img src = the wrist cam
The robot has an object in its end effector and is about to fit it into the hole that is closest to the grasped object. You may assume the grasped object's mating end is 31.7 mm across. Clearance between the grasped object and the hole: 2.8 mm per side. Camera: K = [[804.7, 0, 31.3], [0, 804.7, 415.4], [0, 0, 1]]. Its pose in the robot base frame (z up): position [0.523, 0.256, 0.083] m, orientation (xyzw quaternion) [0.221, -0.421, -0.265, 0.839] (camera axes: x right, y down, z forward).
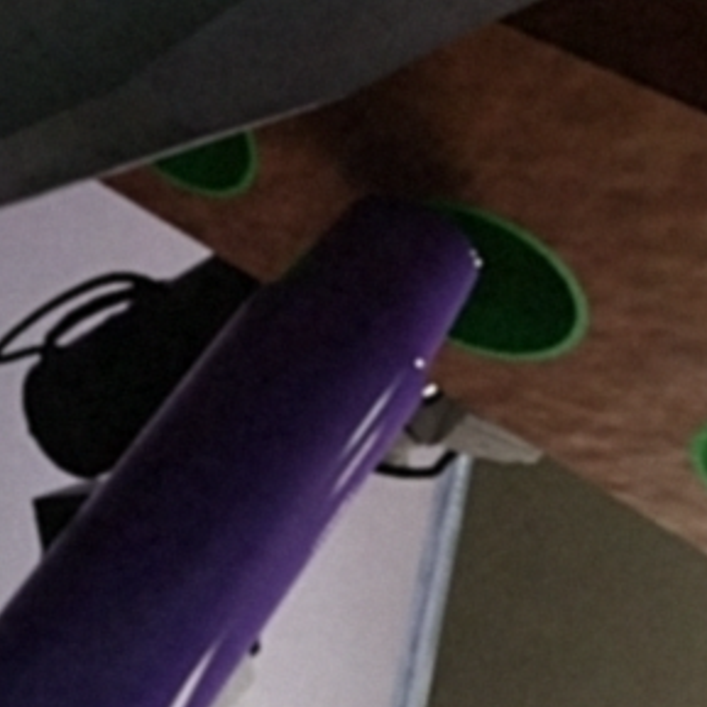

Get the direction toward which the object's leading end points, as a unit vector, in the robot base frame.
[-0.02, -1.00, 0.00]
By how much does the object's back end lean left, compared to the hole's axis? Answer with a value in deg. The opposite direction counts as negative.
-1
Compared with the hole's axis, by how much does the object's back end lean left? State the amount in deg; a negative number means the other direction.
-1
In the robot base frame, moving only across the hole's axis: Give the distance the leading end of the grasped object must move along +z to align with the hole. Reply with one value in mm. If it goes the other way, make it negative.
15.1
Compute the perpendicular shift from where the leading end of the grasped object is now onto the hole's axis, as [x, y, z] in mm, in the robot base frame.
[1.8, 0.0, 15.1]
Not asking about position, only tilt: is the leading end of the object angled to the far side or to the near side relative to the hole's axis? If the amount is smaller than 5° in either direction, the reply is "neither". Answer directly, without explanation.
neither
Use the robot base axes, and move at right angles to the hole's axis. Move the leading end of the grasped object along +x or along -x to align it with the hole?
+x
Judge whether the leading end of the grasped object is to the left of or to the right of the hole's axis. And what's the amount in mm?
Left, 11.1 mm
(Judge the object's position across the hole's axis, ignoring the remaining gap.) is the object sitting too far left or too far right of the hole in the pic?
too far left
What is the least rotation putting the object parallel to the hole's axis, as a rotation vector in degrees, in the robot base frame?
[0, 0, 1]
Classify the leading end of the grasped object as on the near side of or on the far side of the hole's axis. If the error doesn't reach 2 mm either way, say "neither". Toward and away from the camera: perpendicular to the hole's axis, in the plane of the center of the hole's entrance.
Near side
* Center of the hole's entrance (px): (462, 283)
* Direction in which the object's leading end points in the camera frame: [0.62, -0.77, 0.16]
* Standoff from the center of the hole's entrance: 5.1 mm
